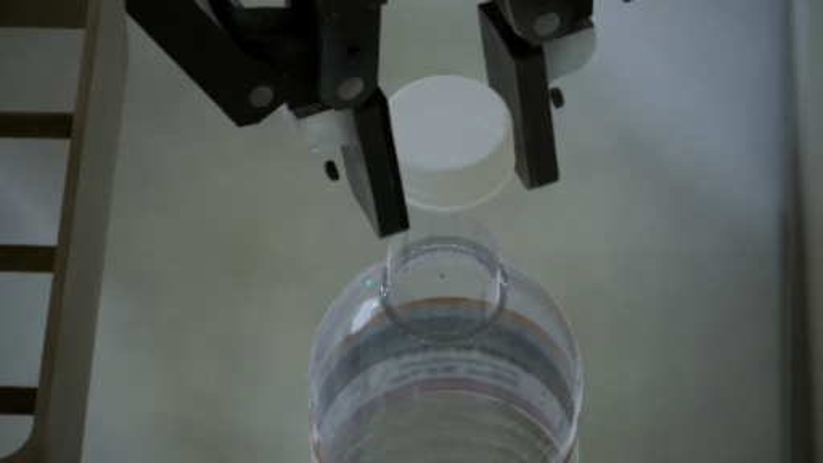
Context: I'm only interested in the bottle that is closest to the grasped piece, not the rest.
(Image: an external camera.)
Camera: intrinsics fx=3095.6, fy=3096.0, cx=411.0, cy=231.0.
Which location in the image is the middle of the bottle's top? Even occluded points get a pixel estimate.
[444, 285]
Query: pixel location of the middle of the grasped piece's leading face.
[446, 161]
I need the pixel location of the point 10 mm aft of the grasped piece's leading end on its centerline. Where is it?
[445, 129]
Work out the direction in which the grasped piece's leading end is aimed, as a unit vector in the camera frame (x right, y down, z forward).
[0.03, 0.65, 0.76]
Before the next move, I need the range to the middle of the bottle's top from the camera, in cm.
68.1 cm
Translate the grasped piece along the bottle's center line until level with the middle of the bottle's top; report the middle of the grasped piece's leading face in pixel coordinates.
[447, 283]
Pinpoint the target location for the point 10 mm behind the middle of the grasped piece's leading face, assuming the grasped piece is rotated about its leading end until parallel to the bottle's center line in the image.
[446, 131]
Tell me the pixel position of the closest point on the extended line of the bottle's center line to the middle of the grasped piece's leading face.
[443, 162]
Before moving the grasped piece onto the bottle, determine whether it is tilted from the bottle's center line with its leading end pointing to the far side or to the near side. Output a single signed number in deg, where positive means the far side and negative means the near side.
-3
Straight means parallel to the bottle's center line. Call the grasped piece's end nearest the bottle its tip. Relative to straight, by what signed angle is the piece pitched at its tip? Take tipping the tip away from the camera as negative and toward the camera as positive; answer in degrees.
+3°
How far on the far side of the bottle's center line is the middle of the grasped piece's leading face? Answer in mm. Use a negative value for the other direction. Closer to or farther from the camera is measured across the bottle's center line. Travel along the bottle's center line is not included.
0.3
